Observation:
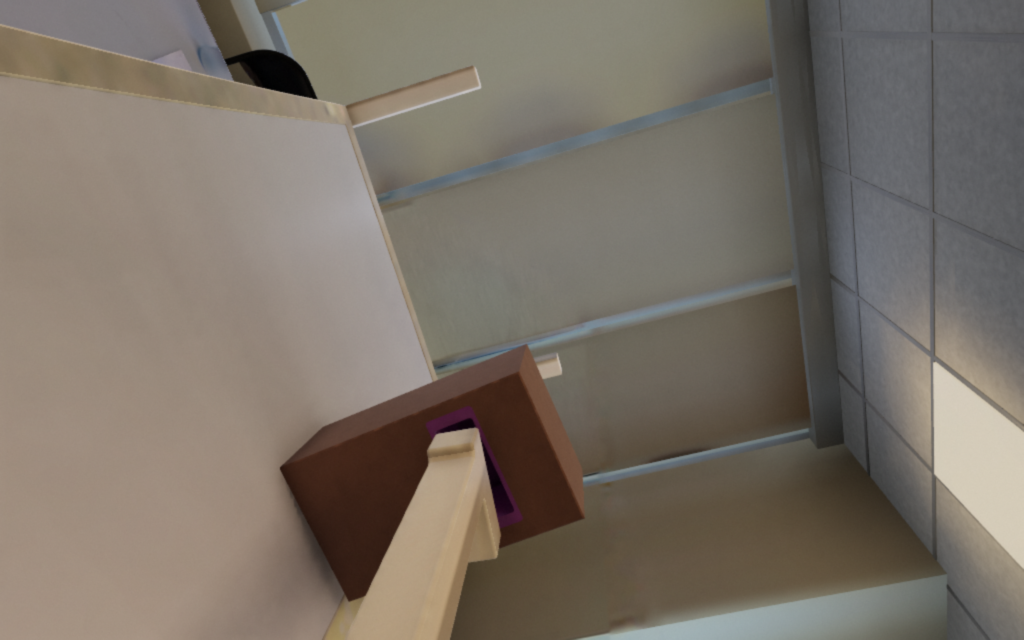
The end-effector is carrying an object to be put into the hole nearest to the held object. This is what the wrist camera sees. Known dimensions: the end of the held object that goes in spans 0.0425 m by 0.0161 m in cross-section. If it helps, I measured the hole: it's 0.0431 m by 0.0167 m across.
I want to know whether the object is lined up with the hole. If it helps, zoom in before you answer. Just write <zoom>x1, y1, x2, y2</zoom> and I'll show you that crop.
<zoom>240, 260, 620, 640</zoom>
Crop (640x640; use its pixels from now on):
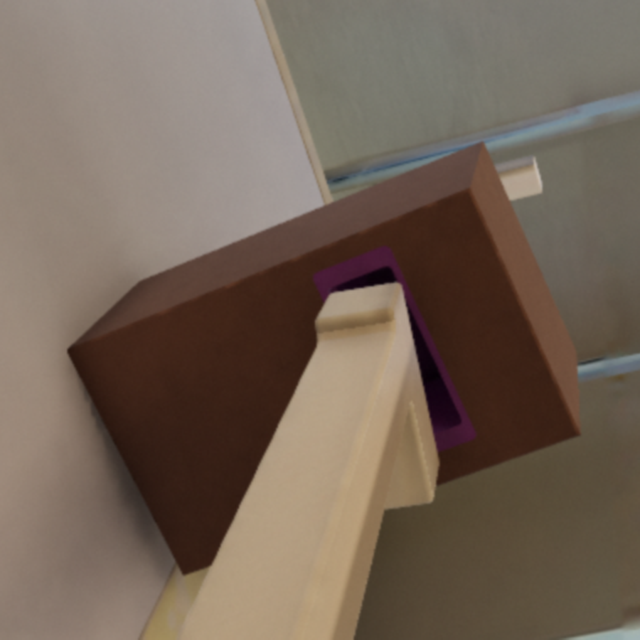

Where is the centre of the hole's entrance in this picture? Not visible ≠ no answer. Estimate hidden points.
(395, 357)

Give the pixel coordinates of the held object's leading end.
(385, 378)

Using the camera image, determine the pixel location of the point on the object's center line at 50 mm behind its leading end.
(344, 512)

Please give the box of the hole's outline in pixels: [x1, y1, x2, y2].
[325, 264, 463, 446]

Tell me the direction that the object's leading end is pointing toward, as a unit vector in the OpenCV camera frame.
[0.07, -0.19, 0.98]

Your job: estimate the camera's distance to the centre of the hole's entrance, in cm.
25.7 cm

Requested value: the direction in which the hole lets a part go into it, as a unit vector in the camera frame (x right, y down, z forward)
[0.09, -0.19, 0.98]

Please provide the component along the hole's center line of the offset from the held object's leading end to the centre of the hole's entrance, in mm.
24.4 mm

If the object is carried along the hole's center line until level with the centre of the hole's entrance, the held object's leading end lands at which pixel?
(401, 331)

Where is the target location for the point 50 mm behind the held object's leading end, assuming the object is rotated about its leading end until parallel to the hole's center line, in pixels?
(338, 513)

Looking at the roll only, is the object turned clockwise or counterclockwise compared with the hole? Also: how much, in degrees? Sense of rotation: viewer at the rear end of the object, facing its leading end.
Clockwise, 12.7°

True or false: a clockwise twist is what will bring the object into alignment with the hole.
False

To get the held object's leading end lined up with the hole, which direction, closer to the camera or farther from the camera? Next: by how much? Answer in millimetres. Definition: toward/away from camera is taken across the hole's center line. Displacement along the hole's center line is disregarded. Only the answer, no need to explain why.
Farther, 6.6 mm

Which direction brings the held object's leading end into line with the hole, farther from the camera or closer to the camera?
Farther

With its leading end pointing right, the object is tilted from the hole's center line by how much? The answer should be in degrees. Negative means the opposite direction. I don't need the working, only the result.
-1.1

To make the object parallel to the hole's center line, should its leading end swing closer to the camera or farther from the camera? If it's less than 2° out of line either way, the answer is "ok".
ok

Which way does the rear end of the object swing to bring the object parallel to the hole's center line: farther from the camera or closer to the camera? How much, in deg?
Farther, 0.6°

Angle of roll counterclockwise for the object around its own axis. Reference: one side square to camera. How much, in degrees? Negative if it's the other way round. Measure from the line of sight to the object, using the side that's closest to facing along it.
27.4

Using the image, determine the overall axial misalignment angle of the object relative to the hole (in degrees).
1.2°
